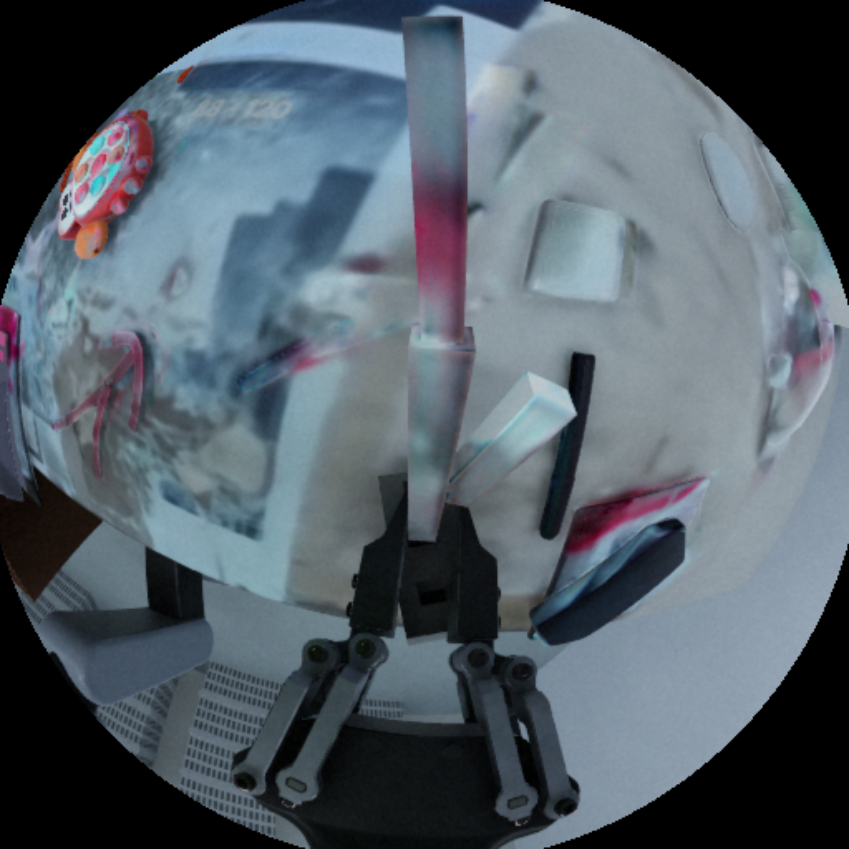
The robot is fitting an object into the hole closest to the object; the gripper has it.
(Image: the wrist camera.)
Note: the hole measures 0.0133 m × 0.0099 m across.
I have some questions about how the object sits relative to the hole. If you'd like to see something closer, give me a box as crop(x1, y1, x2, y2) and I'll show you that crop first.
crop(320, 420, 490, 590)
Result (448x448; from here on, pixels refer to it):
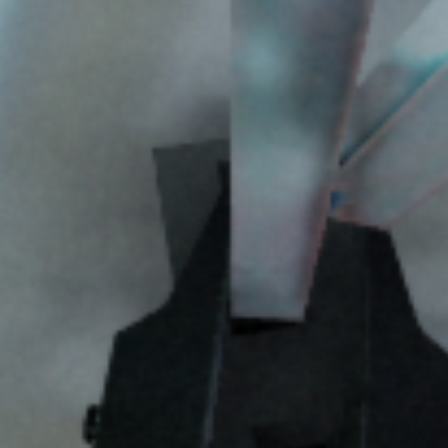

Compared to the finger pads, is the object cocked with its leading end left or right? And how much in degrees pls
Right, 1 degree

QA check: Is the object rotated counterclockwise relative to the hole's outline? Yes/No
No

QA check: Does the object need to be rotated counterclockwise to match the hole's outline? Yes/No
Yes

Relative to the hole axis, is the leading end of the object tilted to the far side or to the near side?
Far side
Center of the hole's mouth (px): (267, 302)
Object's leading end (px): (268, 295)
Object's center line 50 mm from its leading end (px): (277, 129)
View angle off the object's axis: 20 degrees
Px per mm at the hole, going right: 6.3
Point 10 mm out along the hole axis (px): (269, 275)
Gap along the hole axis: 1.6 mm
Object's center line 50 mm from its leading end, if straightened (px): (282, 97)
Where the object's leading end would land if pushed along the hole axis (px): (268, 299)
